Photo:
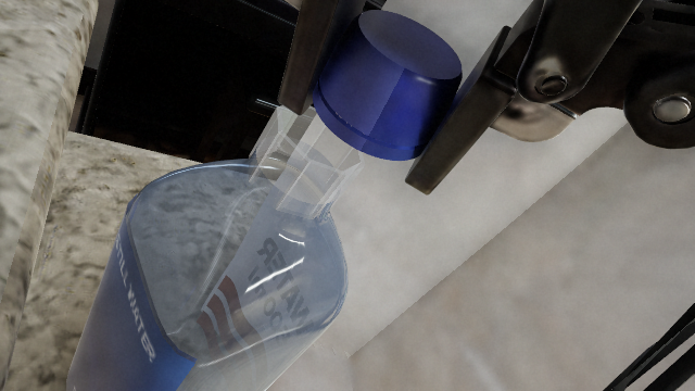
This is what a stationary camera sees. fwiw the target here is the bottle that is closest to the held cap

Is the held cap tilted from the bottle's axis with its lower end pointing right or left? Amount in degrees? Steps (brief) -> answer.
Lower end at [371, 117]
20 mm back along its center line: [408, 48]
If it were straight, that would be at [420, 51]
The difference has a component of 11.4 px left
At about 4.51 px/mm, that's 11.4 / 4.51 = 2.5 mm
Its rear end leans asin(2.5 / 20) = 7° that way, so its lower end points right
So: Right, 7°

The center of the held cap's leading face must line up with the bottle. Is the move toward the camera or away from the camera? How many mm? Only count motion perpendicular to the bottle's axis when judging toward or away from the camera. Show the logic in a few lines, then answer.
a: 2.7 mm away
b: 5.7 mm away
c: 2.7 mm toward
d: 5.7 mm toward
Lower end at [371, 117], bottle at [321, 136]
Gap along the axis ≈ 9.4 mm
Pushed straight on, it lands at [351, 144]
Its miss has a component of 10.7 px away from the camera
Scale that way ≈ 1.87 px/mm
Offset = 10.7 / 1.87 = 5.7 mm
So: d

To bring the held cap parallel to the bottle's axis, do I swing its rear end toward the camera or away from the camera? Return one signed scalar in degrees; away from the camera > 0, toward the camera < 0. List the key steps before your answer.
If it were straight, the held cap would be seen about 67° from end-on
It's seen about 58° from end-on
Its rear end leans 67 - 58 = 9° toward the camera, so its lower end points away from the camera
So: 9
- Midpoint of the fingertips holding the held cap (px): [368, 125]
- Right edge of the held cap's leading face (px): [425, 149]
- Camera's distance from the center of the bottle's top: 11.0 cm
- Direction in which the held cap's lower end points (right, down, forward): [-0.37, 0.63, 0.68]
